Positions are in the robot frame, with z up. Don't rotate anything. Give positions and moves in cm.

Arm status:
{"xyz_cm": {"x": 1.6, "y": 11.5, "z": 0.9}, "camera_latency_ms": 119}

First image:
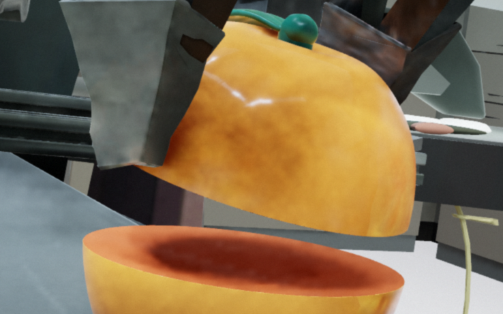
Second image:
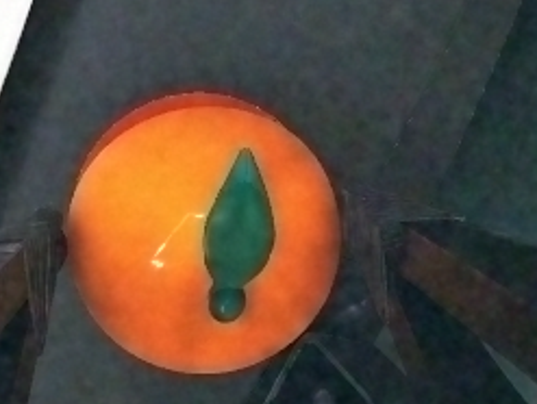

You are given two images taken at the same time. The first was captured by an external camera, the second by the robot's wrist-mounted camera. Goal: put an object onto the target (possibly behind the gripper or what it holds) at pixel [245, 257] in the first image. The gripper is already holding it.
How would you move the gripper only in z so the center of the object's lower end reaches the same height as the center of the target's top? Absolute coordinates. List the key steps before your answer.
Now at {"x": 1.6, "y": 11.5, "z": 0.9}
Move by {"x": 0.0, "y": 0.0, "z": -1.4}
x: 1.6 + 0.0 = 1.6
y: 11.5 + 0.0 = 11.5
z: 0.9 - 1.4 = -0.5
=> {"x": 1.6, "y": 11.5, "z": -0.5}
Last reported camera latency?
119 ms
